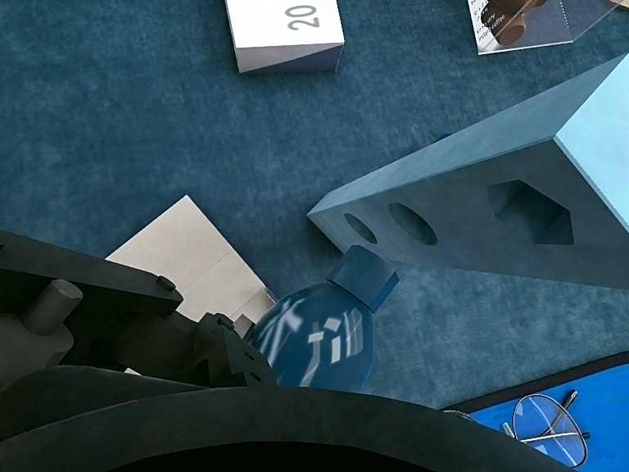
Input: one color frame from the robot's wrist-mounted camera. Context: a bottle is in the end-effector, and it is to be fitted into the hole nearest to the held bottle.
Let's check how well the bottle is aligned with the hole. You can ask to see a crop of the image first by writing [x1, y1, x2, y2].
[250, 160, 520, 430]
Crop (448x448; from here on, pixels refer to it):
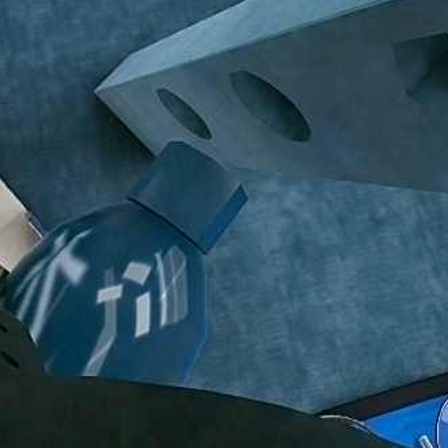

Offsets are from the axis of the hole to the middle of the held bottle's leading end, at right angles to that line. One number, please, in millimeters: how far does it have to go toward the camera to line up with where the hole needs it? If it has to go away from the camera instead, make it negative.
+3.4 mm

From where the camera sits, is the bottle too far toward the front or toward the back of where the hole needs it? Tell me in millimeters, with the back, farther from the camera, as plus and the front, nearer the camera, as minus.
+3.4 mm

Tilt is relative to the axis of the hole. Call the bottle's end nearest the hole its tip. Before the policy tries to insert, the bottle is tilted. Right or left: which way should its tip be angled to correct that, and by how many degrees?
Right, 6 degrees

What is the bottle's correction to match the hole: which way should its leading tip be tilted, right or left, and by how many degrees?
Right, 6 degrees

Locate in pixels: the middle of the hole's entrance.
(268, 106)

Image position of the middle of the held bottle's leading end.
(208, 169)

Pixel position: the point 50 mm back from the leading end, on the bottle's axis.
(70, 355)

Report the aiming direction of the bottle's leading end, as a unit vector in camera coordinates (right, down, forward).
[0.61, -0.77, 0.17]

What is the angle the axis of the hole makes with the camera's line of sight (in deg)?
70 degrees

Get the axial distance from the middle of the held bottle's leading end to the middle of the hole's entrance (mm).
19.0 mm

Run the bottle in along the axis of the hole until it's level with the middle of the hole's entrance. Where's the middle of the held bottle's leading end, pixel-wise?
(264, 109)

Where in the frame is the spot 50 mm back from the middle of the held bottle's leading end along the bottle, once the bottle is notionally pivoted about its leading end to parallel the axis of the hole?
(50, 337)
